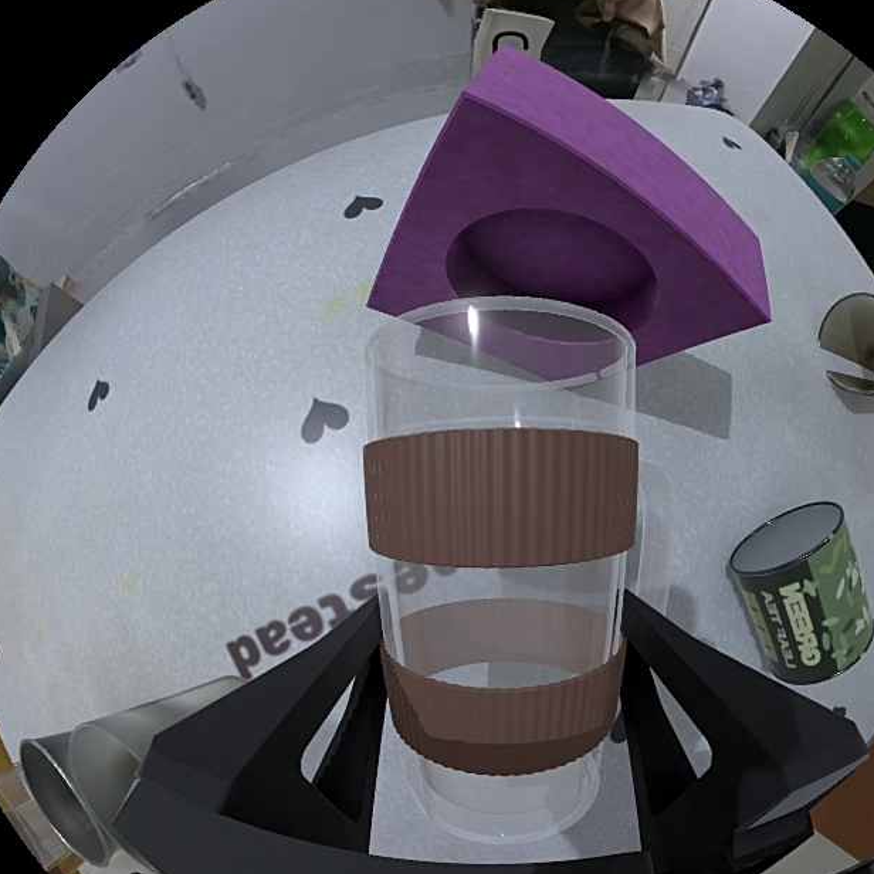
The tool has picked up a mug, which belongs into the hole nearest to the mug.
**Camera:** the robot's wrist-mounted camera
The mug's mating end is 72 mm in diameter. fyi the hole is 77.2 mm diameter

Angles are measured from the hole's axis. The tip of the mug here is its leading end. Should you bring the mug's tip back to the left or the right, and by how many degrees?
The right, 14°

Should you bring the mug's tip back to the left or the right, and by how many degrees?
The right, 14°

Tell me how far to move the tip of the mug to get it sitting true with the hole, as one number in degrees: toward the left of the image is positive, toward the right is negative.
-14°

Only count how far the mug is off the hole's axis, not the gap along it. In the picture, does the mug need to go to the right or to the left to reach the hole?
It needs to go to the right.

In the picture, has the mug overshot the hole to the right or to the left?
It has overshot to the left.

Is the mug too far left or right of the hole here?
left

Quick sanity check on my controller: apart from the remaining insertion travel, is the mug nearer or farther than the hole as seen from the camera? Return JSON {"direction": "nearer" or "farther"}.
{"direction": "nearer"}

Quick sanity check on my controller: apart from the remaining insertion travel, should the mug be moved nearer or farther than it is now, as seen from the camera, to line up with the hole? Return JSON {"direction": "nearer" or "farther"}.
{"direction": "farther"}

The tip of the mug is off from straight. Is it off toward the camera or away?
toward

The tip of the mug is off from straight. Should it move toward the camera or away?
away

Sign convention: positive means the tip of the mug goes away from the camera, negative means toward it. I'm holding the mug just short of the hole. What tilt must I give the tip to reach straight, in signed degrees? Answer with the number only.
9
